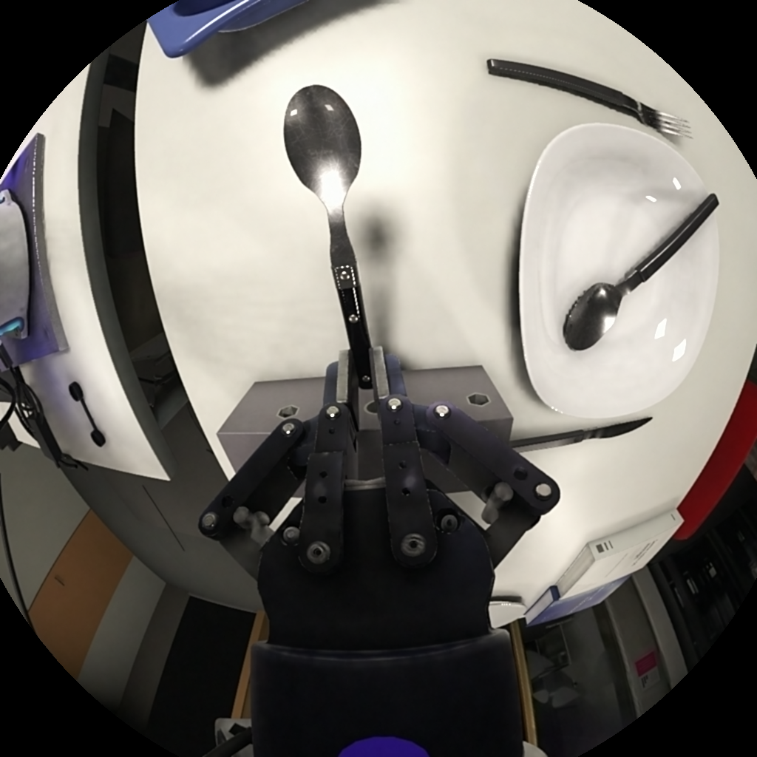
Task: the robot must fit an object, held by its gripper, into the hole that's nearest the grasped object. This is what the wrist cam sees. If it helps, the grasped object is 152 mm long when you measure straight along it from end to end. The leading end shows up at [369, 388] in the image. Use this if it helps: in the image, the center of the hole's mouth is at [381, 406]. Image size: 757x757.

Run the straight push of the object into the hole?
No. Swing the object's tail end 2° right and 19° away from the camera, pivoting on its leading end. Move the object 6 mm right and 4 mm toward the camera. Then push it straight in.
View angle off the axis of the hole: 57°
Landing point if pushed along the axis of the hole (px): [371, 404]
